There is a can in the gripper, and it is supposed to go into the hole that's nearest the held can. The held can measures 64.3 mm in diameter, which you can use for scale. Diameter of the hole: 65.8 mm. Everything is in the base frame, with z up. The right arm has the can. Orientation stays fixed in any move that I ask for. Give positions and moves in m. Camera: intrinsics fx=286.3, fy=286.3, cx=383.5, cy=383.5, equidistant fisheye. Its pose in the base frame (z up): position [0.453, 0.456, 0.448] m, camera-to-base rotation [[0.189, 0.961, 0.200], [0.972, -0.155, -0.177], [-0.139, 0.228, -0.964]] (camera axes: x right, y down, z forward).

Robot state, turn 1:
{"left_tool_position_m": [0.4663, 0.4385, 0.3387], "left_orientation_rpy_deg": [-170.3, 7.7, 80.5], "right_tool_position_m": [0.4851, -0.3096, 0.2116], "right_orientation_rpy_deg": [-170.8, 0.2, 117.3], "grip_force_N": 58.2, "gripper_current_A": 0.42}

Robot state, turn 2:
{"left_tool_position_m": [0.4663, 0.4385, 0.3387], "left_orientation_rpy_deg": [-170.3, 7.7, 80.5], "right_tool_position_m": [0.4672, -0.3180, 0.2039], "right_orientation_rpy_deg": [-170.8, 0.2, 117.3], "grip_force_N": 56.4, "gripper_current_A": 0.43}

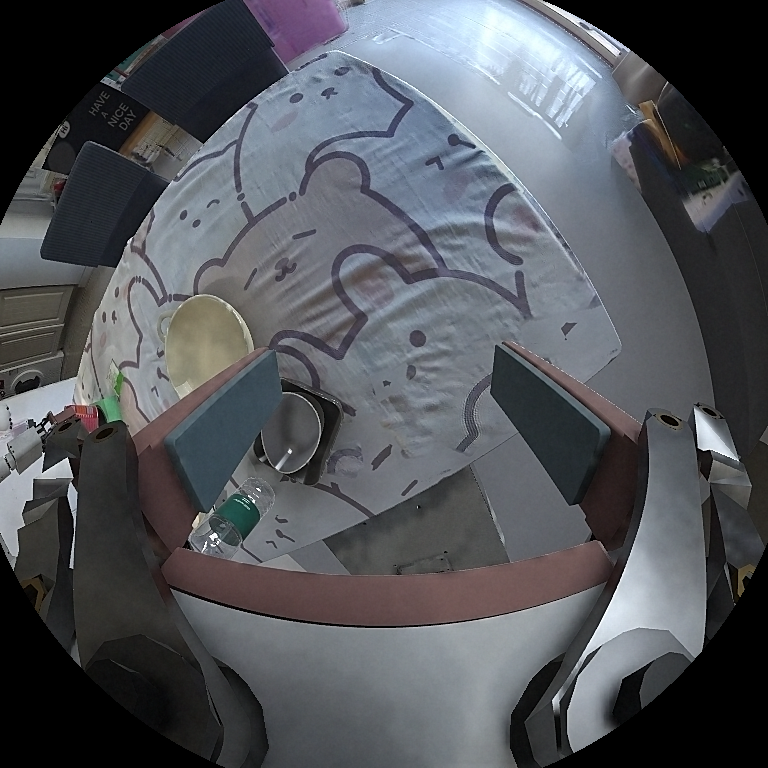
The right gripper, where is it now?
[0.4672, -0.3180, 0.2039]
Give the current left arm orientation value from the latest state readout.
[-170.3, 7.7, 80.5]
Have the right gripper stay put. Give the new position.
[0.4672, -0.3180, 0.2039]
